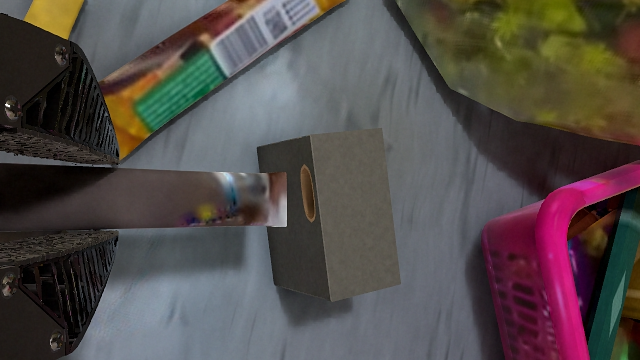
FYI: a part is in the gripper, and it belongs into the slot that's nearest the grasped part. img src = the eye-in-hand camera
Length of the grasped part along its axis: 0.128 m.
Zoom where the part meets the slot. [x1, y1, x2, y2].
[60, 30, 390, 360]
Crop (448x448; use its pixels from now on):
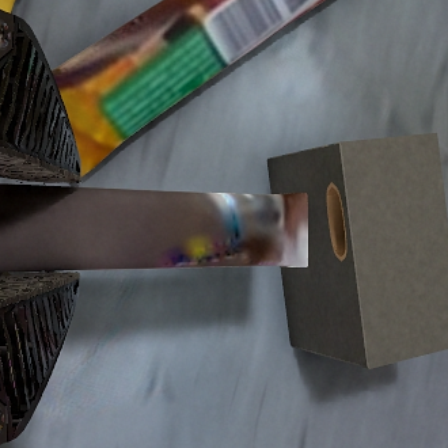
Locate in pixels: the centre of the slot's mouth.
[336, 221]
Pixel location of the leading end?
[307, 230]
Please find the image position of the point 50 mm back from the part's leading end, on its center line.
[151, 228]
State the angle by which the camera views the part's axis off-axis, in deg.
55°
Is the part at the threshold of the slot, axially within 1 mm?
No
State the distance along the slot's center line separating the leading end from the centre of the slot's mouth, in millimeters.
17.6 mm
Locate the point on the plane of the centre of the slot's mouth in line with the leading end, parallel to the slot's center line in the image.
[358, 222]
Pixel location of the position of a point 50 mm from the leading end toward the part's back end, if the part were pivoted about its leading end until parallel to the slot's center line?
[142, 255]
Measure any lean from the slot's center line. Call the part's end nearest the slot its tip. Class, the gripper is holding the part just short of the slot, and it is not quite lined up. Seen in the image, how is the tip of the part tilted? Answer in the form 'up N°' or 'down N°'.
down 7°
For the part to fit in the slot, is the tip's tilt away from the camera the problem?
Yes
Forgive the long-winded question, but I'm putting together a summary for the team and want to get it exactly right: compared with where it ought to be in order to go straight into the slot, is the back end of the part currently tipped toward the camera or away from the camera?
Toward
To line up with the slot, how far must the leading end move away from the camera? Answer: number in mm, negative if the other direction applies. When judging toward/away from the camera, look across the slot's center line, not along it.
14.6
